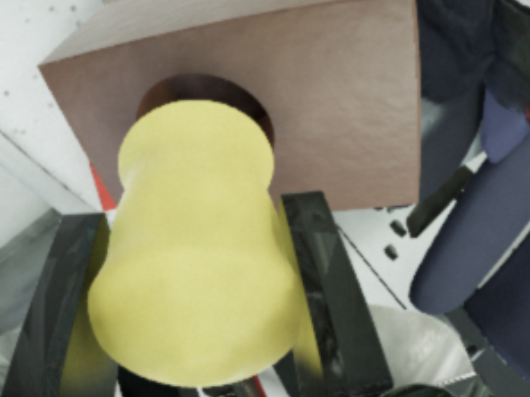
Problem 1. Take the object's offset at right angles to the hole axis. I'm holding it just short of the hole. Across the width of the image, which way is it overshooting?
To the right.
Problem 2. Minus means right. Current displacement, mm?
-1.0 mm
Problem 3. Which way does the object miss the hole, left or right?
right
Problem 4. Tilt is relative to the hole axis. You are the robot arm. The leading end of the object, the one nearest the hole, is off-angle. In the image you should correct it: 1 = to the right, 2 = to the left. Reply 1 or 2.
1
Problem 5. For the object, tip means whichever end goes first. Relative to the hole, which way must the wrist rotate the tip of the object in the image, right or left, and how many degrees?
Right, 11 degrees
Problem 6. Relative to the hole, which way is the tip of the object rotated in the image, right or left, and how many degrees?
Left, 11 degrees
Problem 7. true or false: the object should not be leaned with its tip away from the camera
true
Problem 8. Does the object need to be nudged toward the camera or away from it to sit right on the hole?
Away from it
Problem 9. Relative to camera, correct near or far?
Far
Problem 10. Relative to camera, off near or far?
Near
